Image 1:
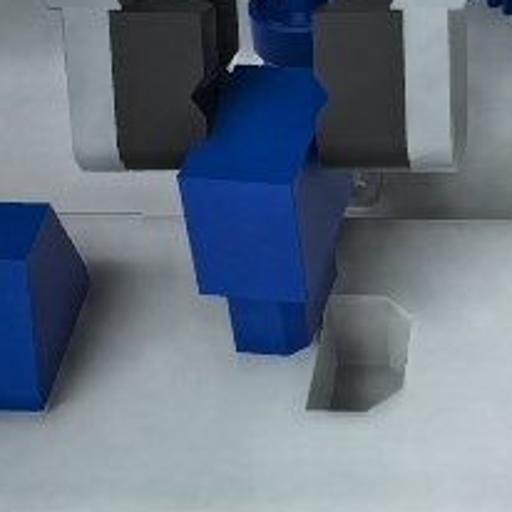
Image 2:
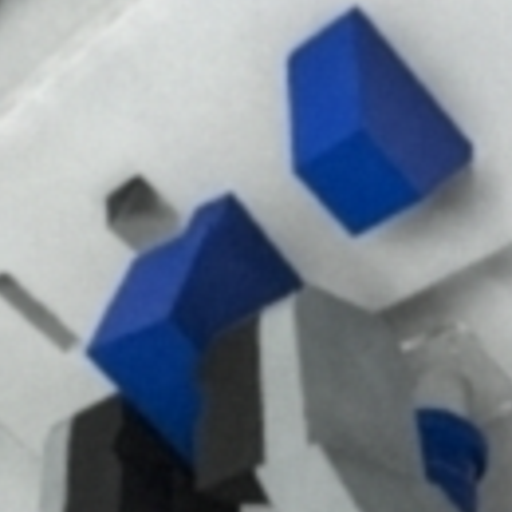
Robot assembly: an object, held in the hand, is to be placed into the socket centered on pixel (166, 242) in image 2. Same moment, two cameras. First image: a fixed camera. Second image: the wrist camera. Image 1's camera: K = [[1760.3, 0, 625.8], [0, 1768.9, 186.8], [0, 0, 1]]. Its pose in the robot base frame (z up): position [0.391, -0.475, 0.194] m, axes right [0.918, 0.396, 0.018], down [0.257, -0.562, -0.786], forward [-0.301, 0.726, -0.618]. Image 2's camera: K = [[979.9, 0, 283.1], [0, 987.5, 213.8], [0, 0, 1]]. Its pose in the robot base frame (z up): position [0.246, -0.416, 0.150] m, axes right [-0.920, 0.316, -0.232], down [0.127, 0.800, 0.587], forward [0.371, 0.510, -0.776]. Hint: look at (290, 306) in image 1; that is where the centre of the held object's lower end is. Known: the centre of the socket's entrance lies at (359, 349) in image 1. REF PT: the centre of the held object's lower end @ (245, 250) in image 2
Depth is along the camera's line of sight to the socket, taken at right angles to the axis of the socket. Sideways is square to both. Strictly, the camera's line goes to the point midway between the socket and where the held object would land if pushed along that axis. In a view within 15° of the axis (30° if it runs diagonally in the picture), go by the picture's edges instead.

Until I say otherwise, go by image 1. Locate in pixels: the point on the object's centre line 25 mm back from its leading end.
(263, 130)
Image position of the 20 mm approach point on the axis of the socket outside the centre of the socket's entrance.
(345, 211)
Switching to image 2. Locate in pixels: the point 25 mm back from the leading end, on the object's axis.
(189, 393)
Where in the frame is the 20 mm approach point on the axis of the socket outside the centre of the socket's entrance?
(109, 348)
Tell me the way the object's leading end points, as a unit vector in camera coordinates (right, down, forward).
[0.21, -0.59, 0.78]
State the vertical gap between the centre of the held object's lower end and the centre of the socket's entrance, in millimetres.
0.4 mm
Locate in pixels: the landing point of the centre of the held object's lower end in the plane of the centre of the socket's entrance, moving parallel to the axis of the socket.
(246, 248)
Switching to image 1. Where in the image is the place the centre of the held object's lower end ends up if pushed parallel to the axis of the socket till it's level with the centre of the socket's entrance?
(290, 309)
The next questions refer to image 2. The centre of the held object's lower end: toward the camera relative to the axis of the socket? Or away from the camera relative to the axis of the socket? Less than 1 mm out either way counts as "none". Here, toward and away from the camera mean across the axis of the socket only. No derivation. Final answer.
Toward
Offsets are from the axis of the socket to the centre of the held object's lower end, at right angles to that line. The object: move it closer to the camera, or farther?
Farther
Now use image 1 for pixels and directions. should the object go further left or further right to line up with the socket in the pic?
further right
